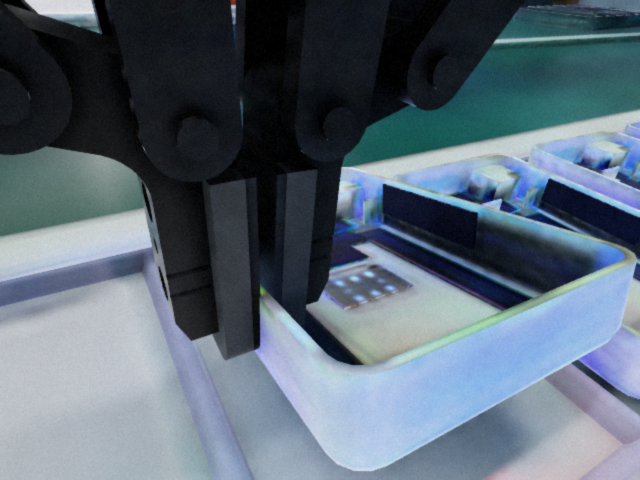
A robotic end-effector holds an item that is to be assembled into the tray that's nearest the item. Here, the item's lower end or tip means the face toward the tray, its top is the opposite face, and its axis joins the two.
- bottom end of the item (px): (346, 281)
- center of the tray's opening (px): (348, 321)
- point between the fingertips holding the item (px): (245, 292)
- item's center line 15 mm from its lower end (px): (345, 229)
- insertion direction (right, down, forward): [-0.04, 0.84, 0.54]
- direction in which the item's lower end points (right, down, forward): [0.05, 0.93, 0.37]
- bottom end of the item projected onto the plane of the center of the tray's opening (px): (343, 312)
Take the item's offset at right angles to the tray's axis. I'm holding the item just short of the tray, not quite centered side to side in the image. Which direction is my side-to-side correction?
Rightward.
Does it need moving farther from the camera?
No.
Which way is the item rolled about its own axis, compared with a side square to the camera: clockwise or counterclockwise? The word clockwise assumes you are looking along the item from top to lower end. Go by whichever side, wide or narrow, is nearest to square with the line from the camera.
counterclockwise
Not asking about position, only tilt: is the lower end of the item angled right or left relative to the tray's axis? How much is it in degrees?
right, 7 degrees
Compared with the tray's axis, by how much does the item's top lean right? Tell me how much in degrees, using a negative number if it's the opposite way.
-7
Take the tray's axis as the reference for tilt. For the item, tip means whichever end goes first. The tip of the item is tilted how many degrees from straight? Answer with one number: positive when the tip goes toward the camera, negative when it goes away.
+11°
